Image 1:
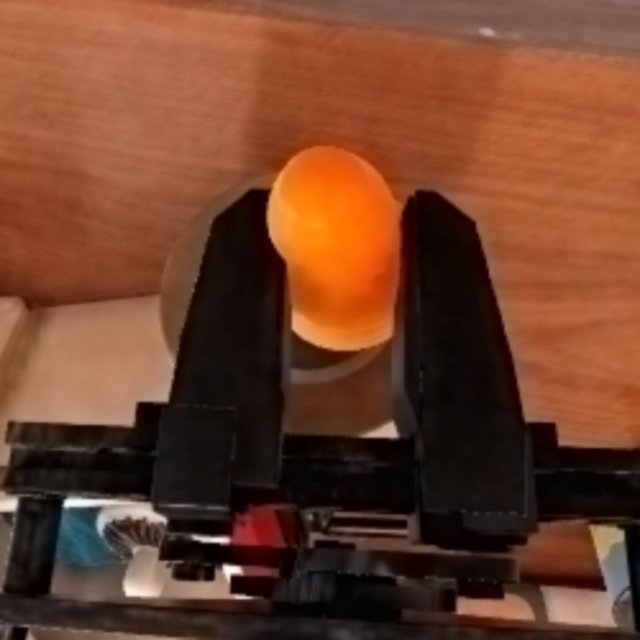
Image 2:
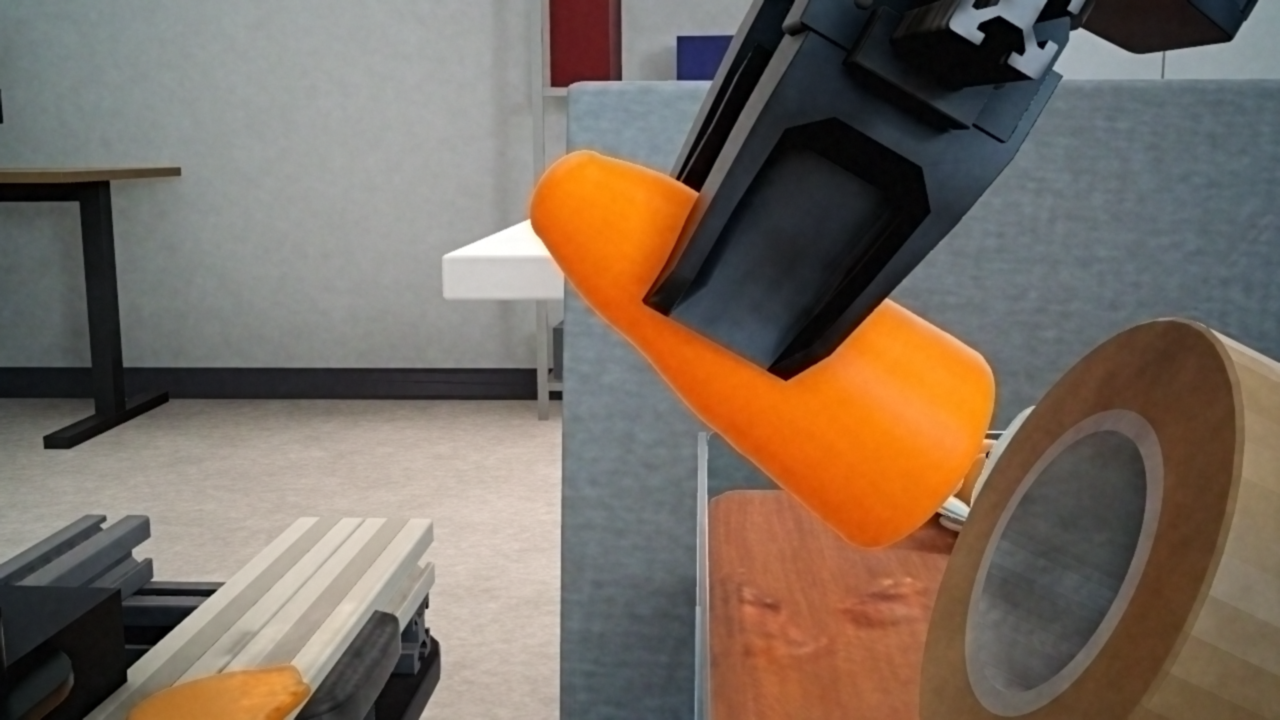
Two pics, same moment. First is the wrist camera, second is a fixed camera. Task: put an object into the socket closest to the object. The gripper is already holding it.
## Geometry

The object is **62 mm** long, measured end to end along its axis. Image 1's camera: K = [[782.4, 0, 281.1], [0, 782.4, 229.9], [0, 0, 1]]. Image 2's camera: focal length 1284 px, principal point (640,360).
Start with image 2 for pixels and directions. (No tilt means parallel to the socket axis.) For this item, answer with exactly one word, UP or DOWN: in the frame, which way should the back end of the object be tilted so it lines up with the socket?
DOWN
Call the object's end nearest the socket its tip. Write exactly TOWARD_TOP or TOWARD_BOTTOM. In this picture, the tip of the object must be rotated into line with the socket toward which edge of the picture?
TOWARD_TOP
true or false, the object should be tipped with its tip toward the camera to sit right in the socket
true
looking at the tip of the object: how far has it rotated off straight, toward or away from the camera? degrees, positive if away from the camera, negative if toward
+10°
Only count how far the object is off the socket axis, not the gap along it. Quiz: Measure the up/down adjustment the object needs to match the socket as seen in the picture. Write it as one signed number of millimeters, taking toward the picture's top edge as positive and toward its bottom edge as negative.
-4.9 mm
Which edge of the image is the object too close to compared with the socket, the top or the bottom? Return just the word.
top
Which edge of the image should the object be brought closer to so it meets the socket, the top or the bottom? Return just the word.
bottom
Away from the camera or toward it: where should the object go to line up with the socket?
Toward it
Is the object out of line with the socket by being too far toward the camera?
No
